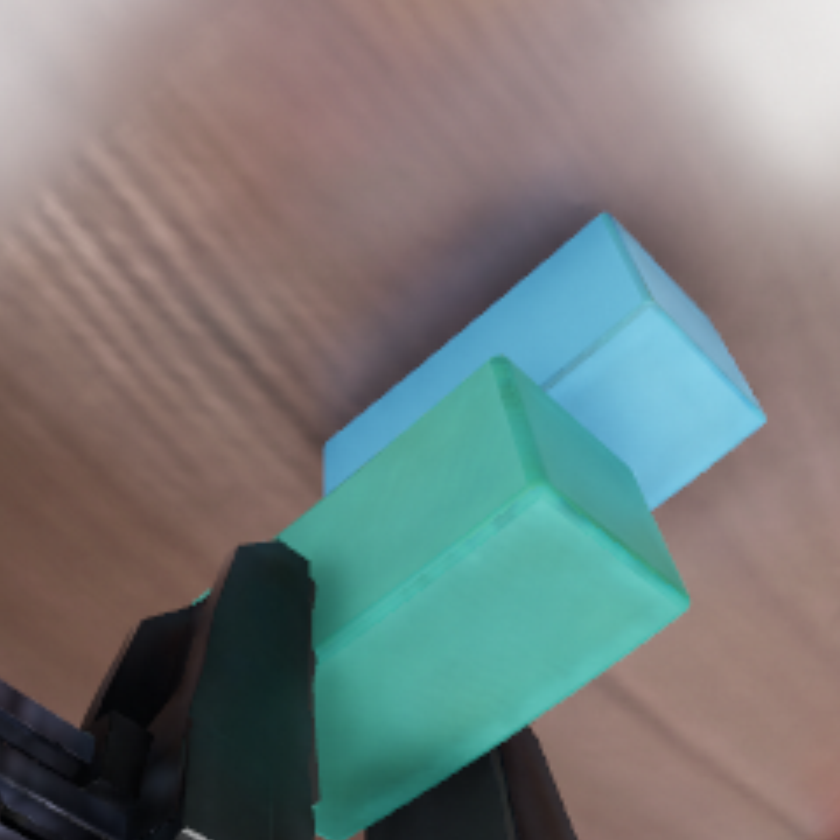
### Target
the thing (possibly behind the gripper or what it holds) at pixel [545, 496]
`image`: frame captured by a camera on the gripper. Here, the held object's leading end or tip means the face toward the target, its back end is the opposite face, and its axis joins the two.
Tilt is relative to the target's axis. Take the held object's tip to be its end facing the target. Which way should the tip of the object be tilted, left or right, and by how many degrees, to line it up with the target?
Right, 2 degrees
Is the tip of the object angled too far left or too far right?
Too far left
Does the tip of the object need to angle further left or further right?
Further right
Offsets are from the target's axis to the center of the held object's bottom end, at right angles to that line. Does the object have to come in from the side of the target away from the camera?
Yes
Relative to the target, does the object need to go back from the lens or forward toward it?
Forward toward the lens, 2.2 mm.
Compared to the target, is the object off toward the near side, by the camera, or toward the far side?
Toward the far side, 2.2 mm.
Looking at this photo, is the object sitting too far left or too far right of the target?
It's sitting too far left.
